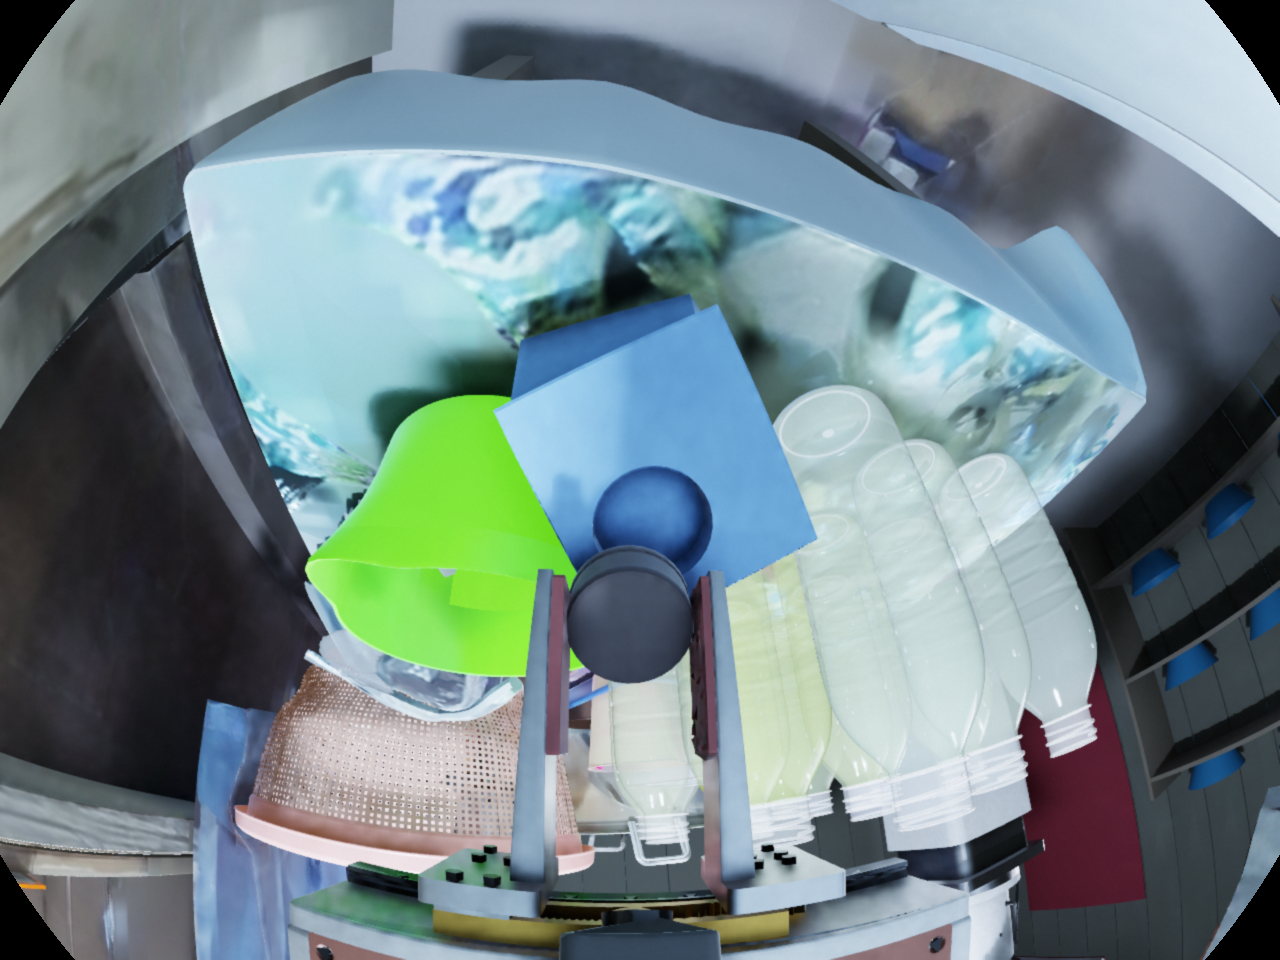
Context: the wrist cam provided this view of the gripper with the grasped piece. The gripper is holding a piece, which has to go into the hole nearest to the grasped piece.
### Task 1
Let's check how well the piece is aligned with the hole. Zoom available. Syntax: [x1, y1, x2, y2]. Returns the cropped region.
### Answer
[380, 410, 750, 780]
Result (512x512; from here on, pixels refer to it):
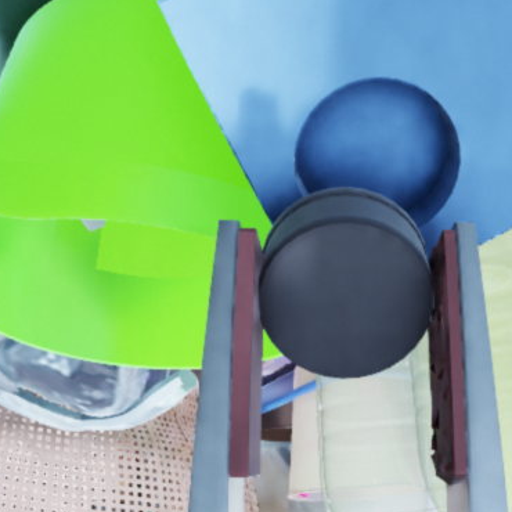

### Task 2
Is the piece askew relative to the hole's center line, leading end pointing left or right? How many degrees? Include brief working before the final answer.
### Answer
Leading end at [344, 264]
20 mm back along its center line: [346, 306]
If it were straight, that would be at [352, 305]
The difference has a component of 6.1 px left
At about 5.63 px/mm, that's 6.1 / 5.63 = 1.1 mm
Its rear end leans asin(1.1 / 20) = 3° that way, so its leading end points right
Answer: 3° right

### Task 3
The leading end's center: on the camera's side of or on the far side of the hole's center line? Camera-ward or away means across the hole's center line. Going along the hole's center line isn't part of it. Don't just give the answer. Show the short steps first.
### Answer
Leading end at [344, 264], hole at [378, 161]
Gap along the axis ≈ 4.7 mm
Pushed straight in, it lands at [342, 256]
Its miss has a component of 79.7 px away from the camera
Scale that way ≈ 4.59 px/mm
Offset = 79.7 / 4.59 = 17.4 mm
Answer: Far side

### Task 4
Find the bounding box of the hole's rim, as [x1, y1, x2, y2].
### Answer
[294, 78, 460, 239]

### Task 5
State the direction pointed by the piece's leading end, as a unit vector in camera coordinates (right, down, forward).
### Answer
[-0.04, -0.14, 0.99]

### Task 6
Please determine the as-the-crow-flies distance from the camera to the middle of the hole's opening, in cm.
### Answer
14.4 cm

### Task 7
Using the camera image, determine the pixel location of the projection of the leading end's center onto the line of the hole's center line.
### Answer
[381, 166]
